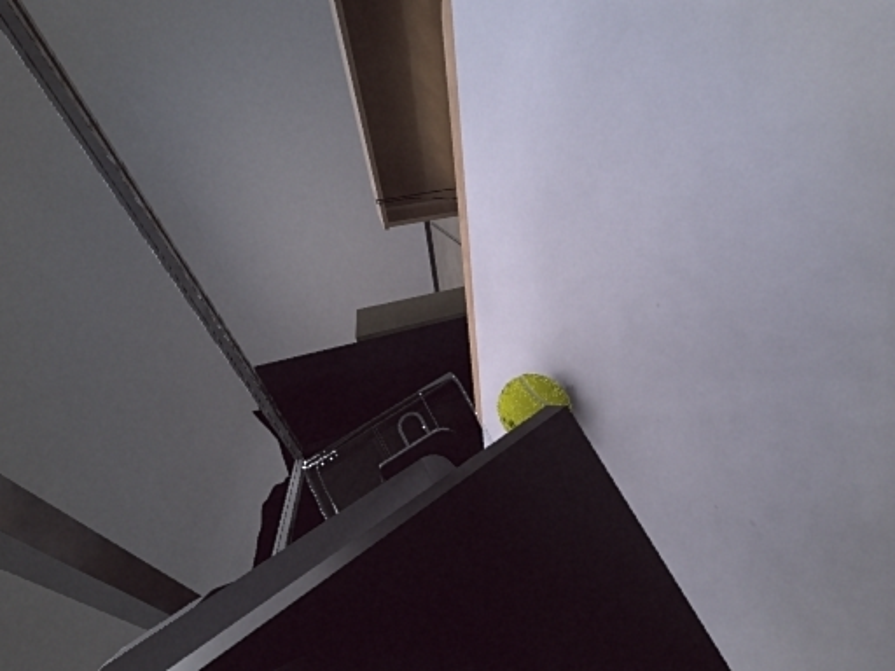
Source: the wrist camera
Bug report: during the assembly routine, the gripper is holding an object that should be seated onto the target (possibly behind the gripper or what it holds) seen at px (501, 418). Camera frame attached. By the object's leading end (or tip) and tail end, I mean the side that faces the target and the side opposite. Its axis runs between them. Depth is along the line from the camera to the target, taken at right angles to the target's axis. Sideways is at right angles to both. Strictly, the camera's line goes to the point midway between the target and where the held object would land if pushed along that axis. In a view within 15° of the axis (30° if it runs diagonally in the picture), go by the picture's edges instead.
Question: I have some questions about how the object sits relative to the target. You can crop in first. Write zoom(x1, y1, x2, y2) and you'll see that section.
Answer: zoom(270, 311, 630, 671)
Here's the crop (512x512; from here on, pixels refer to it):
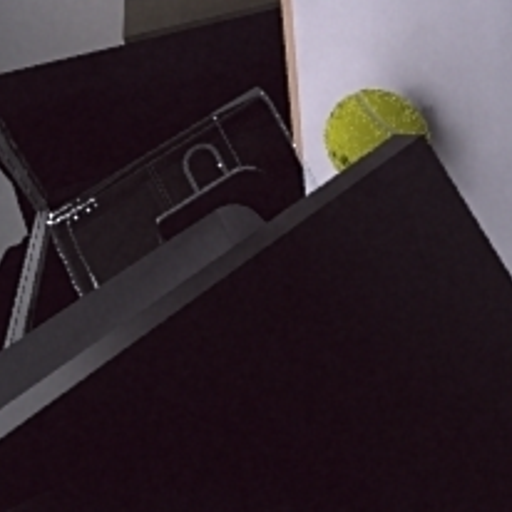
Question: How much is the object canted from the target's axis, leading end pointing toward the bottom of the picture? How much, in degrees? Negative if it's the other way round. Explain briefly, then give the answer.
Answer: Leading end at (262, 173)
50 mm back along its center line: (190, 220)
If it were straight, that would be at (183, 198)
The difference has a component of 22.9 px toward the bottom of the picture
At about 1.8 px/mm, that's 22.9 / 1.8 = 12.7 mm
Its tail end leans asin(12.7 / 50) = 15° that way, so its leading end points toward the top of the picture
Answer: -15
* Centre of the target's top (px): (330, 152)
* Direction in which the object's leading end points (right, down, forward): [0.85, -0.46, 0.26]
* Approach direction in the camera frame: [0.96, -0.24, 0.17]
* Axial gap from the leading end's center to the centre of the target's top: 47.4 mm
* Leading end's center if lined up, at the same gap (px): (261, 174)
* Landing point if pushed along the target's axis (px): (332, 151)
